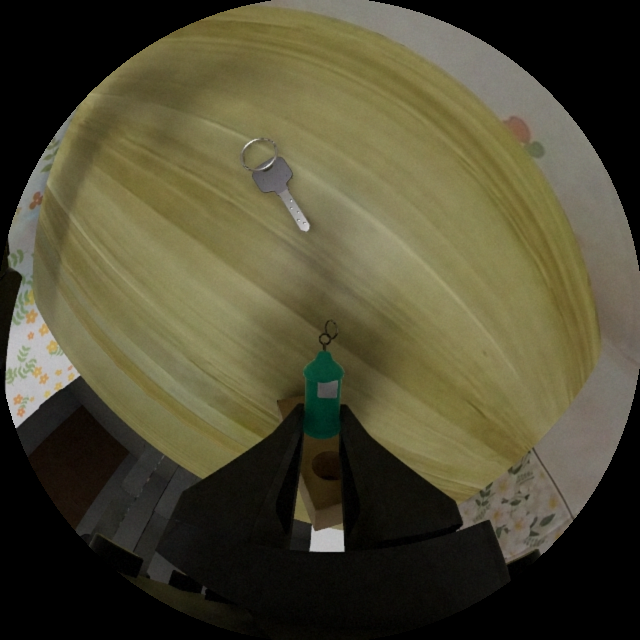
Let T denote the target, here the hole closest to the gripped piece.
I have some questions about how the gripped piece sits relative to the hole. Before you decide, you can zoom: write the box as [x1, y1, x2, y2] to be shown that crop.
[190, 250, 420, 480]
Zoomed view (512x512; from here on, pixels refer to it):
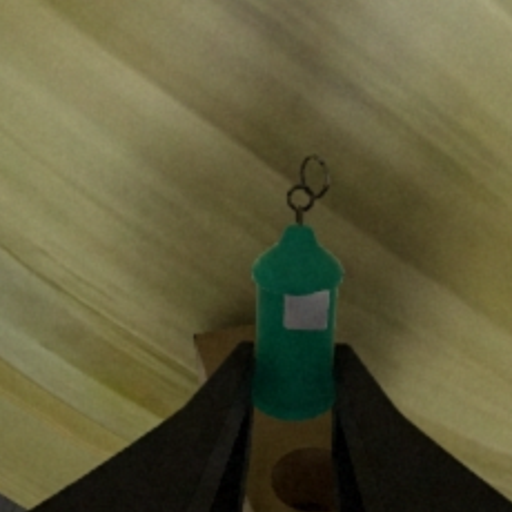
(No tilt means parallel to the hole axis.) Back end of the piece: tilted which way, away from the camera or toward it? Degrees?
Away from the camera, 8°
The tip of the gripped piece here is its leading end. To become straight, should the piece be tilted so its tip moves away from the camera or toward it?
It should be tilted so its tip moves away from the camera.
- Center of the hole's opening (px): [314, 479]
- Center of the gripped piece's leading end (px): [293, 394]
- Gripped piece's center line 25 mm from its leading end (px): [296, 295]
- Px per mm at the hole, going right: 3.8
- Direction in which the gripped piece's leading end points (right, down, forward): [-0.03, 0.98, 0.18]
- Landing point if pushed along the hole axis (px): [288, 480]
